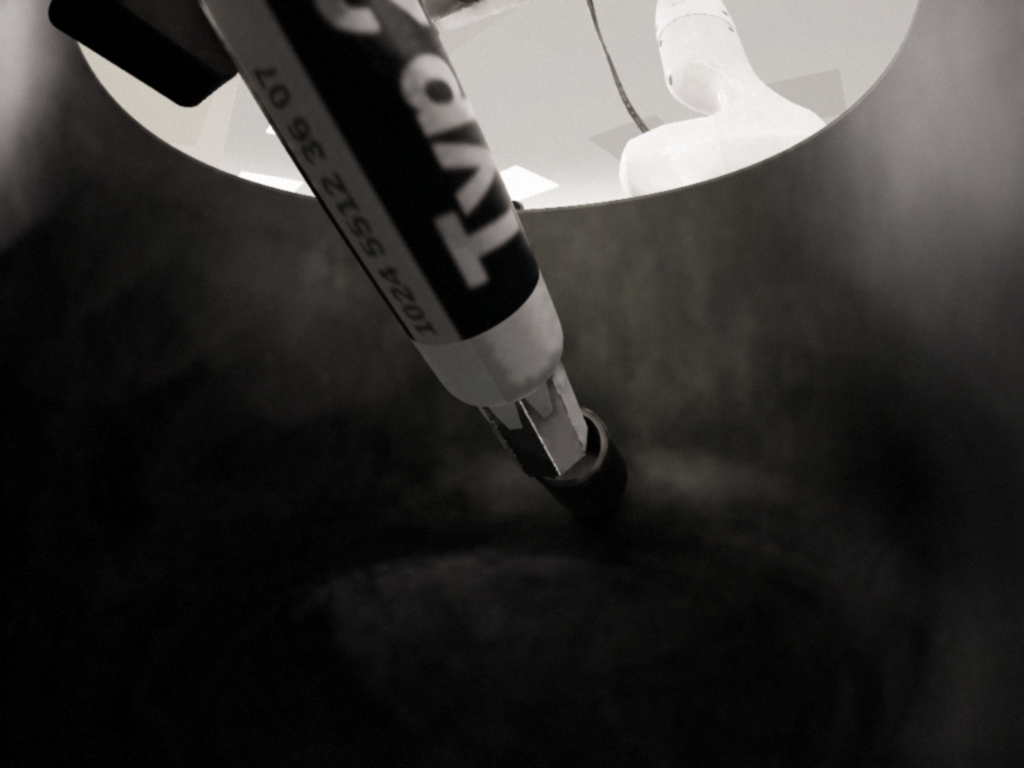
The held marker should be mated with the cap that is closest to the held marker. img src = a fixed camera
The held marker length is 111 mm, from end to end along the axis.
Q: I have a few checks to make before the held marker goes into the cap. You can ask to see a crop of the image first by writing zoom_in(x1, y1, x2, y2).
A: zoom_in(330, 200, 750, 620)
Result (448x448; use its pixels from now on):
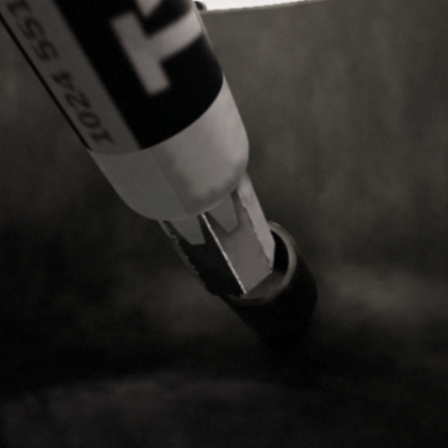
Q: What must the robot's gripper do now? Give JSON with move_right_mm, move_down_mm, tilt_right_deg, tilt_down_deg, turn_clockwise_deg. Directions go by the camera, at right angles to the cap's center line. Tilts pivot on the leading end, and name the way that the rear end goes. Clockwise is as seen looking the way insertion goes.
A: {"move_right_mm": 0.3, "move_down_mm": -3.1, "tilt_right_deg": 2, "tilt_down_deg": 16, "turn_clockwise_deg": 0}
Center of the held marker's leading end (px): (234, 259)
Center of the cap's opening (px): (250, 261)
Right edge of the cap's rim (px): (289, 256)
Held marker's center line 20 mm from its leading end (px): (184, 166)
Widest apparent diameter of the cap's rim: 77 px
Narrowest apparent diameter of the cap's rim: 70 px
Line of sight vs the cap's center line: 22 degrees
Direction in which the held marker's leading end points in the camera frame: [0.36, 0.65, 0.67]
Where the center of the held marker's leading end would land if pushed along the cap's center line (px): (249, 278)
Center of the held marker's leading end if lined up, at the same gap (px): (235, 240)
